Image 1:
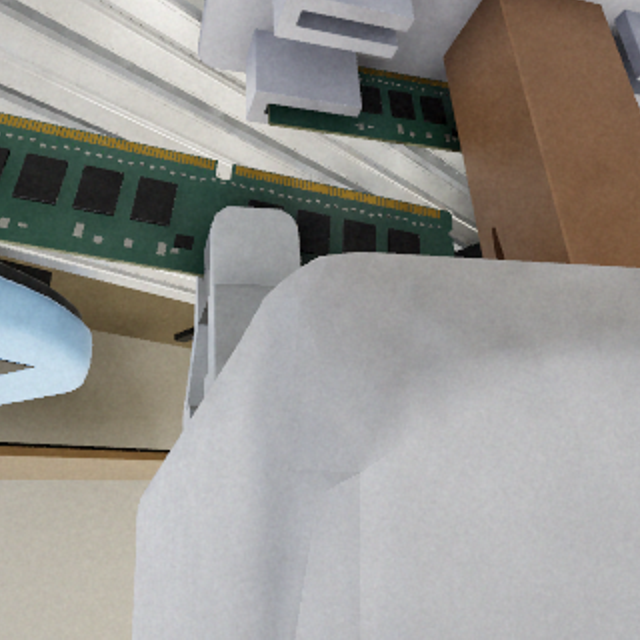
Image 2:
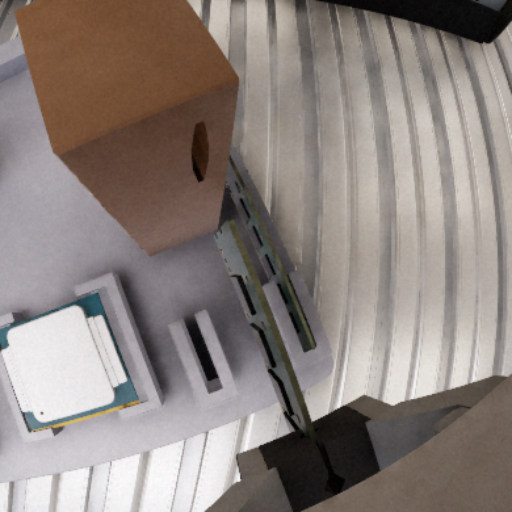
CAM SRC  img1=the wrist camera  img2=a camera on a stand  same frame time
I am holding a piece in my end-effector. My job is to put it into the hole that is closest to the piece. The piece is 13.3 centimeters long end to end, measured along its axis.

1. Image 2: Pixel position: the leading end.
(221,228)

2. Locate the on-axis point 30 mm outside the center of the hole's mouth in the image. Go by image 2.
(258,285)

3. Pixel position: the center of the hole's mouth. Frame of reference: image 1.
(504,279)

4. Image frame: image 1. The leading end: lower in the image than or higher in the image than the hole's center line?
higher

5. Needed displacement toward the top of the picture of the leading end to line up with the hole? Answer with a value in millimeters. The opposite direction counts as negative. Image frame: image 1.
-3.2

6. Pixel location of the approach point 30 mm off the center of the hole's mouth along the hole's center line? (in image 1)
(401,272)

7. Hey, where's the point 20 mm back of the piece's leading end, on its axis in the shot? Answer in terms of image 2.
(257,315)

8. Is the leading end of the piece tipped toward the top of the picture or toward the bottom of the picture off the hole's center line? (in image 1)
down

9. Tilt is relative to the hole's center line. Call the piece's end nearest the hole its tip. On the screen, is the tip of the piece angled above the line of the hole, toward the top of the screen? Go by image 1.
No

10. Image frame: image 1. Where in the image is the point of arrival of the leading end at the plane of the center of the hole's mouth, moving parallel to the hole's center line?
(507,268)

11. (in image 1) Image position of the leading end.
(453,264)

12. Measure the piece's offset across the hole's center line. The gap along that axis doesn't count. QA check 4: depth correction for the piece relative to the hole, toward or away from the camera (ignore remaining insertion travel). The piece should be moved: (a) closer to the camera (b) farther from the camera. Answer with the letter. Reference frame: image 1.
b

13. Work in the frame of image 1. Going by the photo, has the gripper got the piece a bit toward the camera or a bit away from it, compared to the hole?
A bit toward the camera, 0.8 mm.

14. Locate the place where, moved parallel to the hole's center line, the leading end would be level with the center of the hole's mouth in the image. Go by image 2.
(192,164)

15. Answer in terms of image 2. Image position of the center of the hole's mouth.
(200,157)

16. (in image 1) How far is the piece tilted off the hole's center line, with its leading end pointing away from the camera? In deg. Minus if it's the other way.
-3

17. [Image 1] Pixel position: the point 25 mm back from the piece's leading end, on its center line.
(362,246)
